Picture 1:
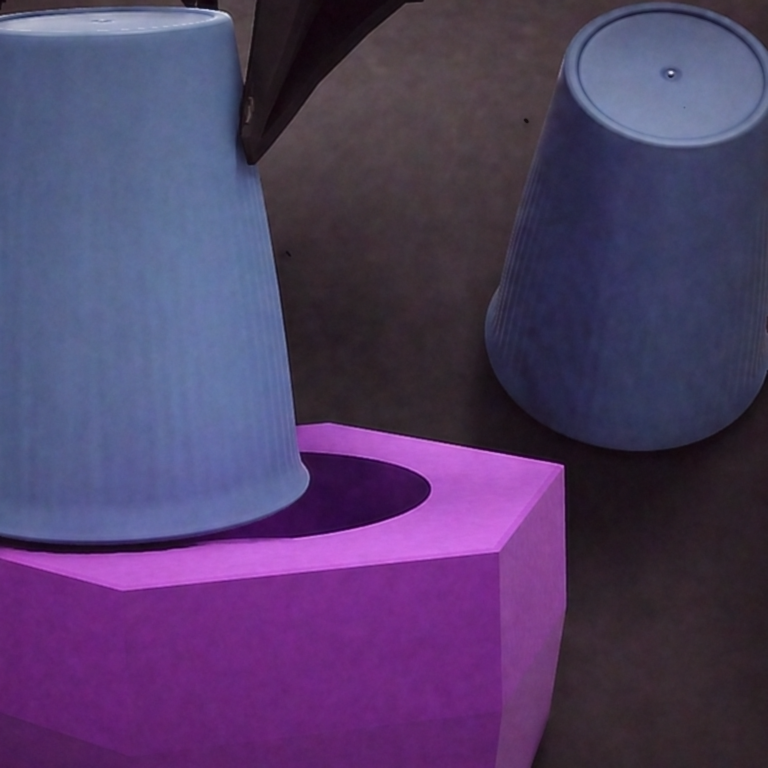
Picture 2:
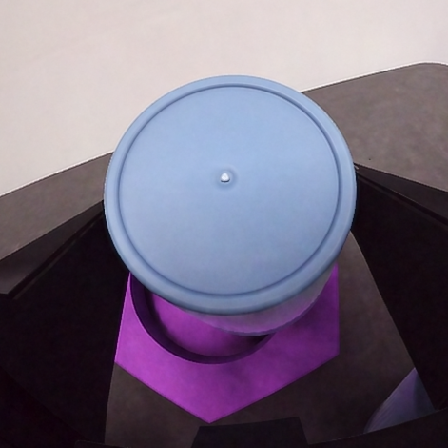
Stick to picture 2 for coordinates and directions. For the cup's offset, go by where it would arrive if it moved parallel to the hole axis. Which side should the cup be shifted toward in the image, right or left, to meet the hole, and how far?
Left, 22.5 mm
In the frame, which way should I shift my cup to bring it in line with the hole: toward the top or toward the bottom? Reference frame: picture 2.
bottom
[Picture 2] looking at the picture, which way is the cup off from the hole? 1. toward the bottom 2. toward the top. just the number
2
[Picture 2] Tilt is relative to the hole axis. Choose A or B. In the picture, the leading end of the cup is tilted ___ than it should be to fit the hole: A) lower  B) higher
A
